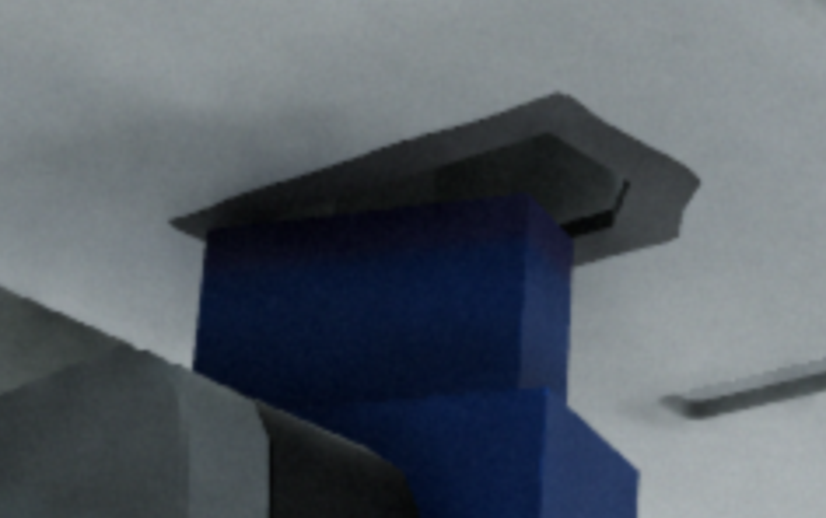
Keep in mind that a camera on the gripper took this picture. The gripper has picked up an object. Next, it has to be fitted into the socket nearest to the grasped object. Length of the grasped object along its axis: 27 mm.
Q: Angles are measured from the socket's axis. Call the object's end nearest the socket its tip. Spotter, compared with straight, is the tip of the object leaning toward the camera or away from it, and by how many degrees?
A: Toward the camera, 2°
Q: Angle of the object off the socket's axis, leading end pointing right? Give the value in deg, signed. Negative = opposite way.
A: 1
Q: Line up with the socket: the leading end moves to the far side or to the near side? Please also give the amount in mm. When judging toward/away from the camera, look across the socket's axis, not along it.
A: 1.9 mm to the near side
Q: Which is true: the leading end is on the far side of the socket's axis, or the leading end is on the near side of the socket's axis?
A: far side
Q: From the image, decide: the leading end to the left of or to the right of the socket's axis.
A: left
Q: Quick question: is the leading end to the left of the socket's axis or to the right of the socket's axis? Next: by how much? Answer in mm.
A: 2.8 mm left
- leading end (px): (397, 242)
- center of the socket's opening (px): (456, 217)
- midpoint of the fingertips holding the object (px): (353, 486)
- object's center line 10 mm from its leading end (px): (382, 439)
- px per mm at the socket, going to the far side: 8.7
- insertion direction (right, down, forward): [0.03, -0.89, 0.45]
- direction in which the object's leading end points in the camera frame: [0.06, -0.90, 0.43]
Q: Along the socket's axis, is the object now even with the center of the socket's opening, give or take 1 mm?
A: yes
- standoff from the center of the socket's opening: 0.6 mm
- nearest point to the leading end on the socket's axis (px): (456, 228)
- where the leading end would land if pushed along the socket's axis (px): (398, 231)
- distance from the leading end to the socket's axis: 3.4 mm
